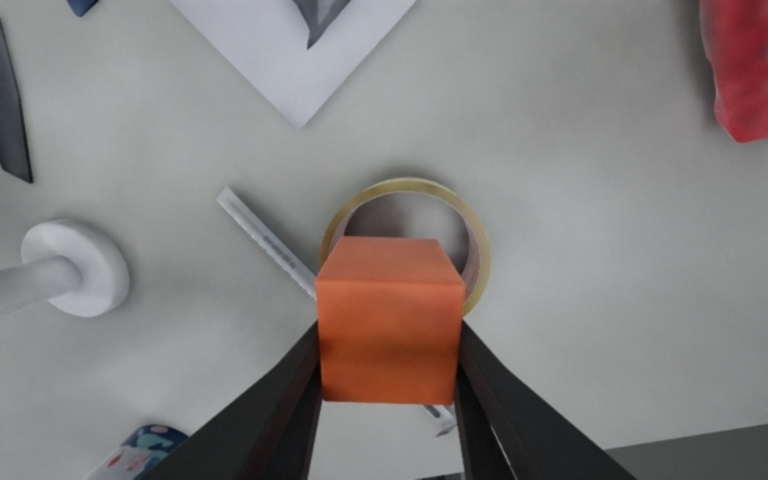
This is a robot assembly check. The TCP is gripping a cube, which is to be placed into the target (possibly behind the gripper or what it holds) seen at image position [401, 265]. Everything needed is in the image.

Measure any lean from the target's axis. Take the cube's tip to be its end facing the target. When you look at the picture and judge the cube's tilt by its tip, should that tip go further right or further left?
The tip should go further right.
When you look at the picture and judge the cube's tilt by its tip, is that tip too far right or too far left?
The tip is too far left.
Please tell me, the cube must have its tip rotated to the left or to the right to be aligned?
To the right.
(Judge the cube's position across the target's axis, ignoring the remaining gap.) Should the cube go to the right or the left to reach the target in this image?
The right
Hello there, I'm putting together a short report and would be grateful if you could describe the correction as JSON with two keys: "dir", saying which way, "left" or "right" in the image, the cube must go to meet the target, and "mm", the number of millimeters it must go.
{"dir": "right", "mm": 5}
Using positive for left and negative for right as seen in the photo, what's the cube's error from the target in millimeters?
+5 mm
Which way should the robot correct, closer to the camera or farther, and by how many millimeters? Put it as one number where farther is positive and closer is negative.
-10 mm
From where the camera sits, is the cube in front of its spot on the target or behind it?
behind
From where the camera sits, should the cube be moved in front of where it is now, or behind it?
in front
